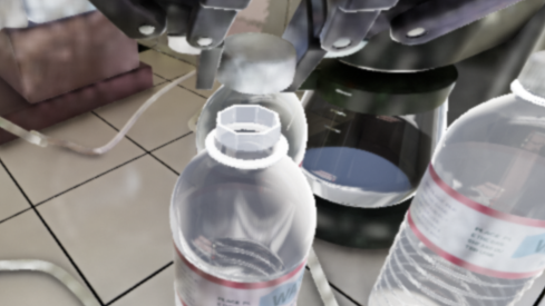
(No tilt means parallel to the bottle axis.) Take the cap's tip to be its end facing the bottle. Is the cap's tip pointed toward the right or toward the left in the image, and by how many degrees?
Toward the left, 5°
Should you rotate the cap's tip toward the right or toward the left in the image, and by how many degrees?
Toward the right, 5°
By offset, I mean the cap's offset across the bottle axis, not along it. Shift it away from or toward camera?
Toward
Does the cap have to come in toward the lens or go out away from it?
in
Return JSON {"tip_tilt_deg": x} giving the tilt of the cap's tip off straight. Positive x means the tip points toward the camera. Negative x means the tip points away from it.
{"tip_tilt_deg": -4}
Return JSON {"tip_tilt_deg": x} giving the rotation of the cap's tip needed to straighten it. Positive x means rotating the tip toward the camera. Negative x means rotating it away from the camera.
{"tip_tilt_deg": 4}
